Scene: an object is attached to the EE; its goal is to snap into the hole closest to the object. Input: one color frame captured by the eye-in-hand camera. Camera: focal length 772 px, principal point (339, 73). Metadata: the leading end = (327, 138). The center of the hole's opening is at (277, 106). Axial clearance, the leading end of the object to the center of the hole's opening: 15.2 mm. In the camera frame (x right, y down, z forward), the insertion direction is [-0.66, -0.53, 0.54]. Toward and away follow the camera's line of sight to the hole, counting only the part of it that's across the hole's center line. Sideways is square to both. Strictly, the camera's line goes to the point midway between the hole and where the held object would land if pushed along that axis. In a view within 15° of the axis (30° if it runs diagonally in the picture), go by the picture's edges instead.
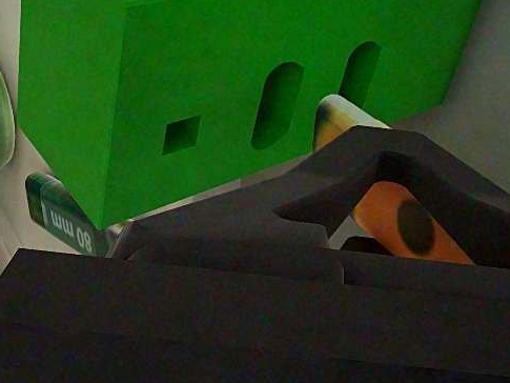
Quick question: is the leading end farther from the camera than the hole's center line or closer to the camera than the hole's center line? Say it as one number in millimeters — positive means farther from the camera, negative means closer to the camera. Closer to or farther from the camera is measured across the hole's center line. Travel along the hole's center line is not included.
+1
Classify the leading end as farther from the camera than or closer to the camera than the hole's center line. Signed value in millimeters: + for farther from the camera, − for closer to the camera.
+1
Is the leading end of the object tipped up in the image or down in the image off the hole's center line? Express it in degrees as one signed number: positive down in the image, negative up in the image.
+2.5
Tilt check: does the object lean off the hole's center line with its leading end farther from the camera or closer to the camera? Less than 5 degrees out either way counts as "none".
Farther
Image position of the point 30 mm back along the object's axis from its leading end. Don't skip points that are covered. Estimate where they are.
(413, 203)
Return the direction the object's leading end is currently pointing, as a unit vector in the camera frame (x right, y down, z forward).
[-0.56, -0.36, 0.75]
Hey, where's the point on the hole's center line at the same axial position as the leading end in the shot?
(319, 144)
